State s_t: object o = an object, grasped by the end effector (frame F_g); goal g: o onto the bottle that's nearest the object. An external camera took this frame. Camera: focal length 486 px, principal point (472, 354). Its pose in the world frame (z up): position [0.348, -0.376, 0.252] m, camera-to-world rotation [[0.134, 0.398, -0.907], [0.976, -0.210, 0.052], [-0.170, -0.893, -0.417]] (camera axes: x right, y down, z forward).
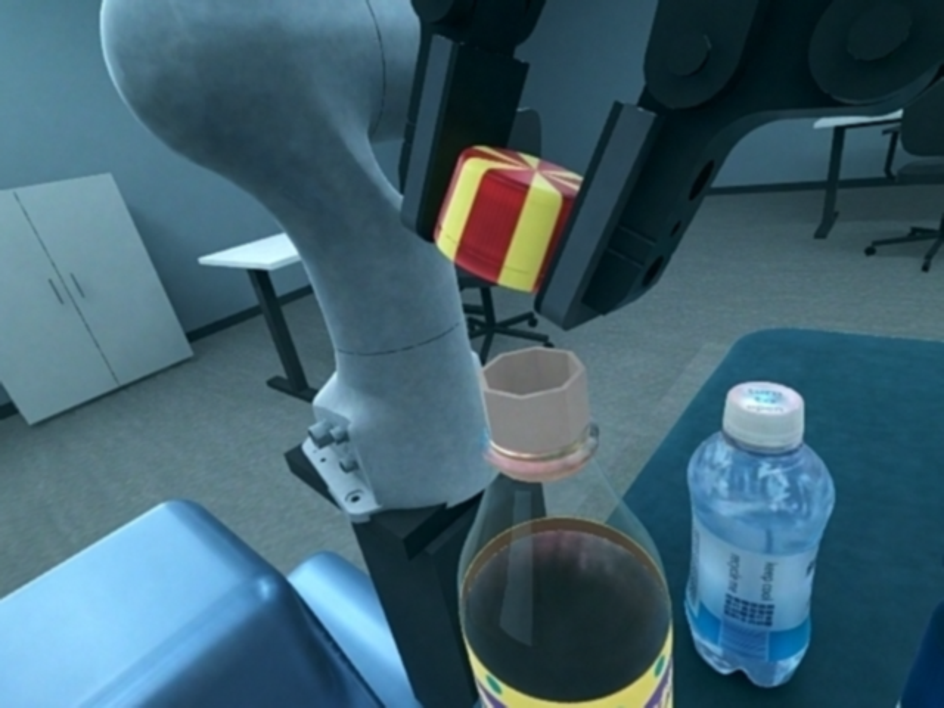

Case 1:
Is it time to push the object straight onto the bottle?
No. Swing the object's back end 25.8° to the left and 8.6° further from the camera, pivoting on its lower end. Move the object 1 mm to the right and 2 mm further from the camera. Then slide it straight on.
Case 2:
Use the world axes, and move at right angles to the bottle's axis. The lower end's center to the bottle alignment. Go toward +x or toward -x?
-x
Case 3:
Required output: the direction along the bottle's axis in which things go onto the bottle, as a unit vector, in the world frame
[0.00, 0.00, -1.00]
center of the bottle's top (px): (529, 370)
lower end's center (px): (506, 255)
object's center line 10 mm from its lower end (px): (522, 210)
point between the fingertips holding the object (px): (511, 241)
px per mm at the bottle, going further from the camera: 1.9
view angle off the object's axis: 69.5°
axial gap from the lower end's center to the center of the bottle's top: 29 mm
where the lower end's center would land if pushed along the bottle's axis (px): (523, 374)
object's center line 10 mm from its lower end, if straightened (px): (499, 207)
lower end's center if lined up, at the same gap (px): (513, 252)
